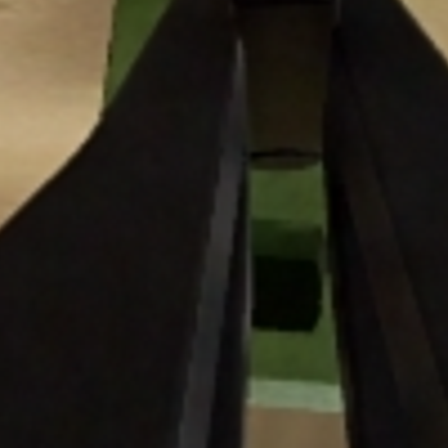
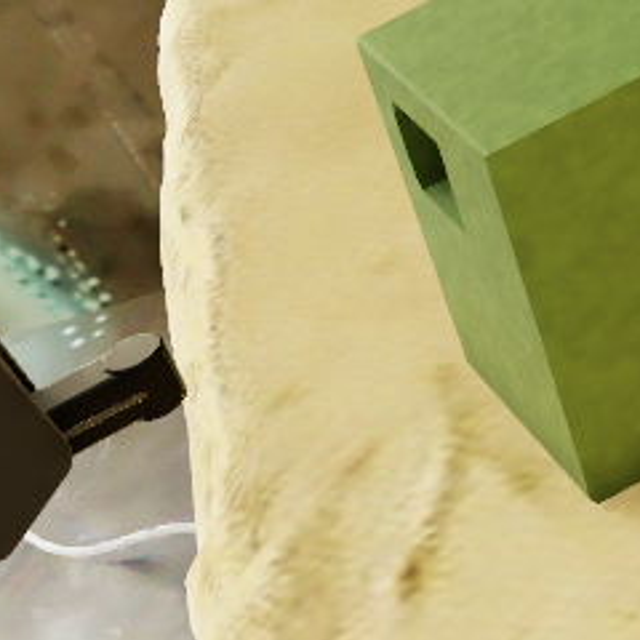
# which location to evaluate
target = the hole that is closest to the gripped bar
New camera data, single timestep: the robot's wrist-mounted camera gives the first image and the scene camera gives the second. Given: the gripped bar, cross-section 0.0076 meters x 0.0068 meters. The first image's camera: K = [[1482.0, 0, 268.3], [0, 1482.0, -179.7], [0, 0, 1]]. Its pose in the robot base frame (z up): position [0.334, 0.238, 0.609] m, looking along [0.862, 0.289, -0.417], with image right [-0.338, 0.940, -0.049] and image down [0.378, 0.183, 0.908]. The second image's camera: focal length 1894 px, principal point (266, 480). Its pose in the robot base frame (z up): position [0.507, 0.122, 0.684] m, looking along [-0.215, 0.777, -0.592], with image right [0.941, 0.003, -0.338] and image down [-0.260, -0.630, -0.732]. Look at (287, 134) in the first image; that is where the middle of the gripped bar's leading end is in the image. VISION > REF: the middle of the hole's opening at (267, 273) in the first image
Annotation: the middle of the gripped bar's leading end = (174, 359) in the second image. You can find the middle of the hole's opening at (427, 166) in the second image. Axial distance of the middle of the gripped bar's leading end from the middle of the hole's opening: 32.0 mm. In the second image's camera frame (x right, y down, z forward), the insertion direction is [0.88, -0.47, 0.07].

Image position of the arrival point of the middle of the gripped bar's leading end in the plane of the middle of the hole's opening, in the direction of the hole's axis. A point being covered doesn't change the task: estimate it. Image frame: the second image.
(441, 220)

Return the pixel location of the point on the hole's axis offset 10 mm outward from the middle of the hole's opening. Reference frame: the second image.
(342, 210)

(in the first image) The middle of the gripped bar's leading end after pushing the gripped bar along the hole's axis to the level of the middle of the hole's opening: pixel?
(288, 200)

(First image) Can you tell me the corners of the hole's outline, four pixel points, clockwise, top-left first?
(215, 213), (328, 223), (321, 334), (204, 324)

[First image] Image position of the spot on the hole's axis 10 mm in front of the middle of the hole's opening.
(265, 259)

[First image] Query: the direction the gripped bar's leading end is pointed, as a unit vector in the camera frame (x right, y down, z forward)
[0.02, 0.43, 0.90]

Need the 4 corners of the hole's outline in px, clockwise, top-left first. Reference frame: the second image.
(388, 97), (437, 142), (467, 235), (419, 187)

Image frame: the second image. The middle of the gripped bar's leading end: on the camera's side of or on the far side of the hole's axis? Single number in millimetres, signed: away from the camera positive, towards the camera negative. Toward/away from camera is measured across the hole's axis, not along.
6

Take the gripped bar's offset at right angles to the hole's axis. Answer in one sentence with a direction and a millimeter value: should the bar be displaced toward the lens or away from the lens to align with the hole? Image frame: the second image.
It should be displaced 6 mm toward the lens.

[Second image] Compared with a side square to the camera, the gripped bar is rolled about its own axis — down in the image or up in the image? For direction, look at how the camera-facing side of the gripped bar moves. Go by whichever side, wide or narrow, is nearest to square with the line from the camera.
Down

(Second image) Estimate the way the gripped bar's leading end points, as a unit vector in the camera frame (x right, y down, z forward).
[0.88, -0.48, 0.07]

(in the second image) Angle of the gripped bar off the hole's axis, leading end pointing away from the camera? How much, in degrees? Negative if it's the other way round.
-0.1

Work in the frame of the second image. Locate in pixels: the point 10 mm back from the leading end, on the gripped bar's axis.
(89, 404)

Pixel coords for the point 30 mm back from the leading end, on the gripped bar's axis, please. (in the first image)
(284, 34)

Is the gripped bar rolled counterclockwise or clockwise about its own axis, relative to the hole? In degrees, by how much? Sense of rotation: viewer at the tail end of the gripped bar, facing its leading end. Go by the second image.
Counterclockwise, 6.2 degrees
